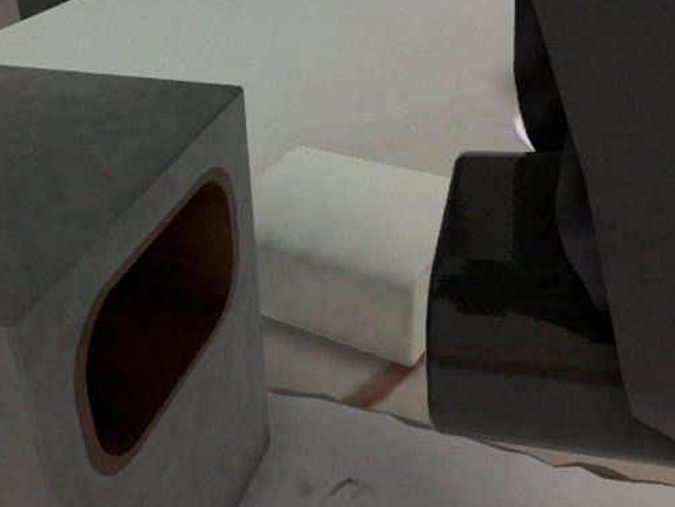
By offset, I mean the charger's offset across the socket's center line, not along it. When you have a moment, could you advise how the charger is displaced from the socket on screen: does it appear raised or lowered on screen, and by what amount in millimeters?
Raised, 9.8 mm

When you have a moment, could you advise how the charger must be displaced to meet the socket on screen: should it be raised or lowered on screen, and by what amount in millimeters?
Lowered, 9.8 mm

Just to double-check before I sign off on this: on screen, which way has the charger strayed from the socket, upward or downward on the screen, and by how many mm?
Upward, 9.8 mm

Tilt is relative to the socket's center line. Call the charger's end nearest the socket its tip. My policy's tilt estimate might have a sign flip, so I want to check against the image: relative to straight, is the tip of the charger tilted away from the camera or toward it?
The tip is tilted toward the camera.

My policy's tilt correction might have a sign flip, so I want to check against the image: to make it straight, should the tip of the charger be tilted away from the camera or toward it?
The tip should be tilted away from the camera.

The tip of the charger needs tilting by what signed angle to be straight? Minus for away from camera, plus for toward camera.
-2°

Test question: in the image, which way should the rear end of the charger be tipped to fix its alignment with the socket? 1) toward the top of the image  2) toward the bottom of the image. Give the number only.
2
